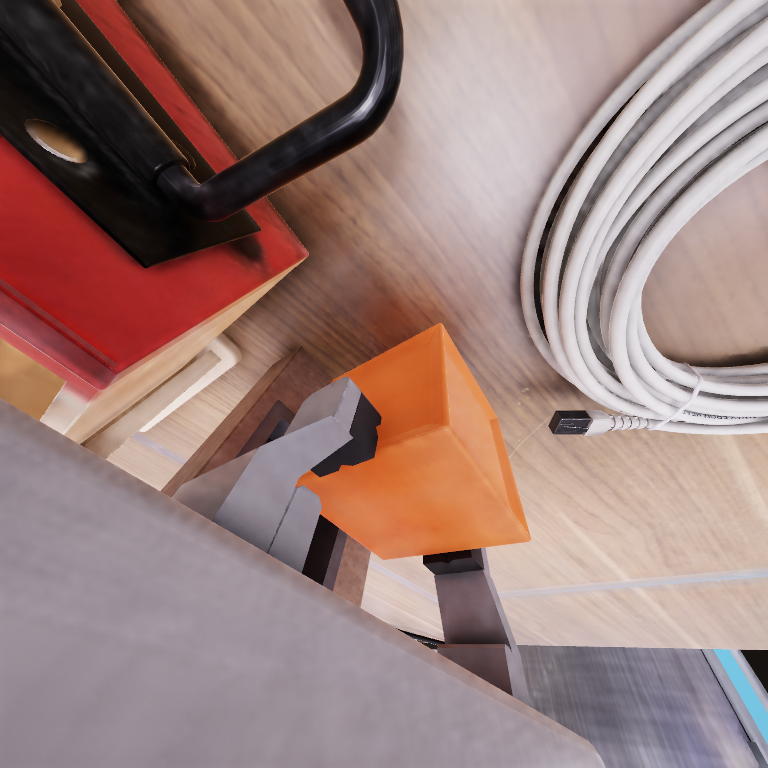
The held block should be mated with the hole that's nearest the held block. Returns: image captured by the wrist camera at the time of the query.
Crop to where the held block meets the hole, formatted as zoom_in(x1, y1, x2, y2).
zoom_in(100, 300, 560, 760)
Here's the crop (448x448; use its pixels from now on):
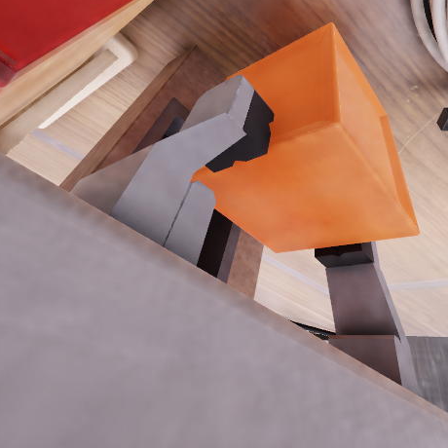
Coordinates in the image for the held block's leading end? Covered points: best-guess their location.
(248, 159)
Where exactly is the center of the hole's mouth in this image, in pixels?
(193, 195)
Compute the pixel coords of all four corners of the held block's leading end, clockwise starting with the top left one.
(225, 77), (288, 147), (275, 254), (174, 180)
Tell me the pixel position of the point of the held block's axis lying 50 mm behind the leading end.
(360, 121)
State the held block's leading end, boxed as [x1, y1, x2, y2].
[174, 77, 288, 254]
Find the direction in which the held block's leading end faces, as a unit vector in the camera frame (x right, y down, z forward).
[-0.81, 0.39, 0.43]
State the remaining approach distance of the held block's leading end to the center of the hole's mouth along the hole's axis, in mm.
30.8 mm
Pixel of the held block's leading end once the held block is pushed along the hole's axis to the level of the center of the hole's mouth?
(199, 174)
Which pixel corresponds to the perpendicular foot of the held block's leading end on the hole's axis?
(245, 181)
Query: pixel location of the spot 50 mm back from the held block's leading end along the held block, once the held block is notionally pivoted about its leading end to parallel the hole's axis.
(361, 123)
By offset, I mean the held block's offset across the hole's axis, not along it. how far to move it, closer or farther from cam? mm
closer, 5.1 mm
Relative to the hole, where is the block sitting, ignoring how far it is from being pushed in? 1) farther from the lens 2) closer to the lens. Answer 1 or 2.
1
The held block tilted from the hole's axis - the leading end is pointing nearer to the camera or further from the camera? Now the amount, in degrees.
nearer, 1 degree
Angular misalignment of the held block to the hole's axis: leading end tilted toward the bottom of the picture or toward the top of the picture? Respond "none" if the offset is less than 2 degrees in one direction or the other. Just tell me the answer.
none
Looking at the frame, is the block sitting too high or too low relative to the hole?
Too high
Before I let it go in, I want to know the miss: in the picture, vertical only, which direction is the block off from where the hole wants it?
Up
